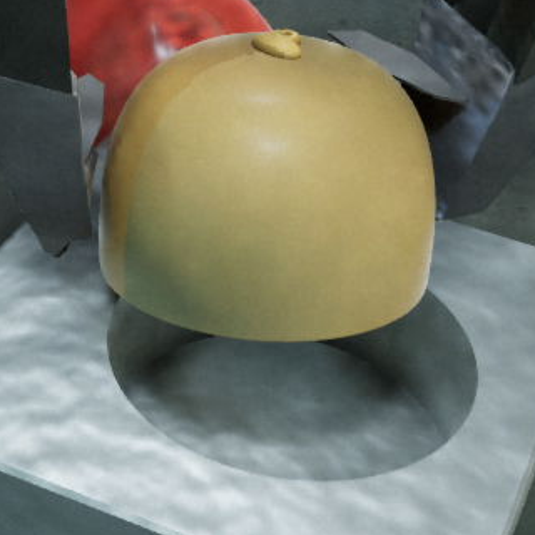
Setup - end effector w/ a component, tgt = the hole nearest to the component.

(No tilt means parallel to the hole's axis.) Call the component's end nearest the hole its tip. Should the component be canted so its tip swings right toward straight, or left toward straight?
Left
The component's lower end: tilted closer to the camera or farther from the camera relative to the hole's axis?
Closer
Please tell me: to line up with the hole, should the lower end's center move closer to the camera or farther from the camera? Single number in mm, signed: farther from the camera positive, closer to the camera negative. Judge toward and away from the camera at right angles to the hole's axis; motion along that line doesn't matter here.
-8.5
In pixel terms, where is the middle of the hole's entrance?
(293, 345)
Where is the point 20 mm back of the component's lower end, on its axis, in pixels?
(272, 133)
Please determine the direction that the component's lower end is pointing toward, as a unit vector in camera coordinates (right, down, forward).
[-0.03, 0.87, 0.50]
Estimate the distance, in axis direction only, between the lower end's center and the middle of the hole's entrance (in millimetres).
6.5
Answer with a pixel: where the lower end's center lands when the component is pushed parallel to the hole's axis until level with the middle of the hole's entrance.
(259, 301)
